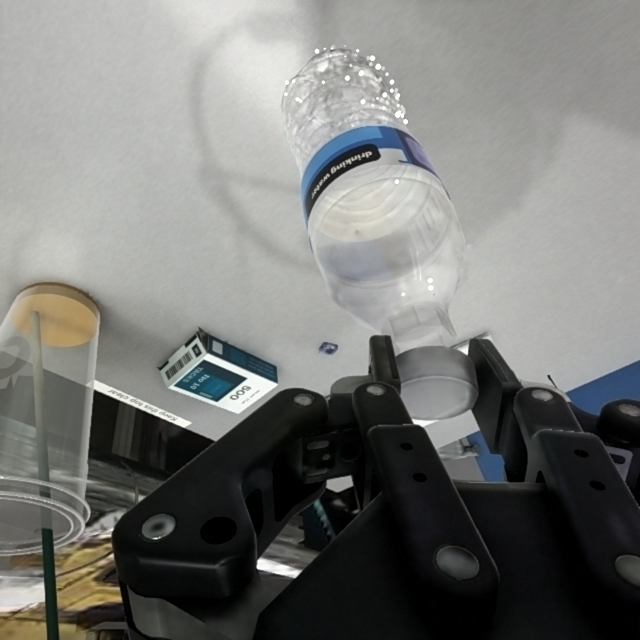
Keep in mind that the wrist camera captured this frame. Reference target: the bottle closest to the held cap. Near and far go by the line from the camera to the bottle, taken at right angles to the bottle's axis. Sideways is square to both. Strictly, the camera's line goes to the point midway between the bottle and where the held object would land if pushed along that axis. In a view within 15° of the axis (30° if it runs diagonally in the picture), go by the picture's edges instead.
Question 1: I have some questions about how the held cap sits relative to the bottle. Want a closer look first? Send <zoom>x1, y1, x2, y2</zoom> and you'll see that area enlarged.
<zoom>350, 270, 510, 430</zoom>
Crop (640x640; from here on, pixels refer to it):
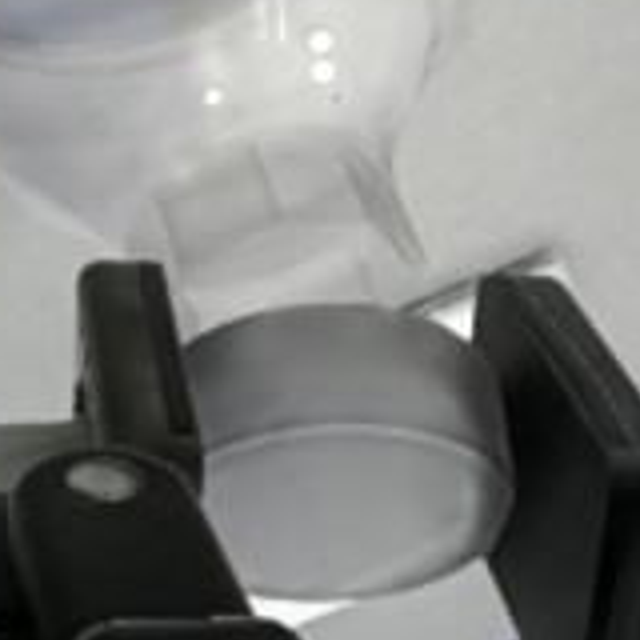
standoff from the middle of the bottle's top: 8 mm
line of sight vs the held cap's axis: 57°
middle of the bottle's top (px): (289, 300)
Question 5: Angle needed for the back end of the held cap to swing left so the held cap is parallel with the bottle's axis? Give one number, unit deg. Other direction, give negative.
-11
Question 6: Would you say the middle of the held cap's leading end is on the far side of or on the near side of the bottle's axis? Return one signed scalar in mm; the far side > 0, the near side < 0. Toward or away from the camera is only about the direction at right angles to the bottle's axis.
3
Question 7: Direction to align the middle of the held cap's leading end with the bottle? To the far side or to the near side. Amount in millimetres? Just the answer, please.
near side, 3 mm
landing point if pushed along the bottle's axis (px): (289, 322)
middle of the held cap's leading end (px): (316, 398)
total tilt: 11°
